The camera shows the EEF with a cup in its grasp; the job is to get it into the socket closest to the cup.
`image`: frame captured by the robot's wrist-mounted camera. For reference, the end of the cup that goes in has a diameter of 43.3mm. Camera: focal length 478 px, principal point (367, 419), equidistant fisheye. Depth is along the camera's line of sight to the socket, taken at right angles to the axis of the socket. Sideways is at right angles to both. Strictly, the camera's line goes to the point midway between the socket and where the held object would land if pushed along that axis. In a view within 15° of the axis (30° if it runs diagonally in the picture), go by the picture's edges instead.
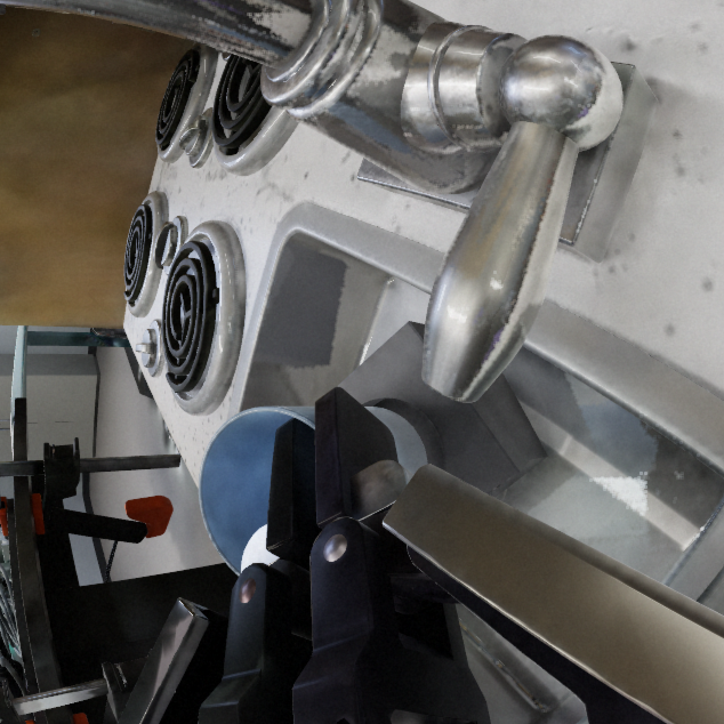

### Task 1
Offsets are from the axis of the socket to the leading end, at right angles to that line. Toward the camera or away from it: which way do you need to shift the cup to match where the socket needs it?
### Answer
Away

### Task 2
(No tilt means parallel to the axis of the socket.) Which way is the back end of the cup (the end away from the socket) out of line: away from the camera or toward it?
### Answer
Toward it

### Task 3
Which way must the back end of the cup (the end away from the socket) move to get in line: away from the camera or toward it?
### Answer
Away from the camera
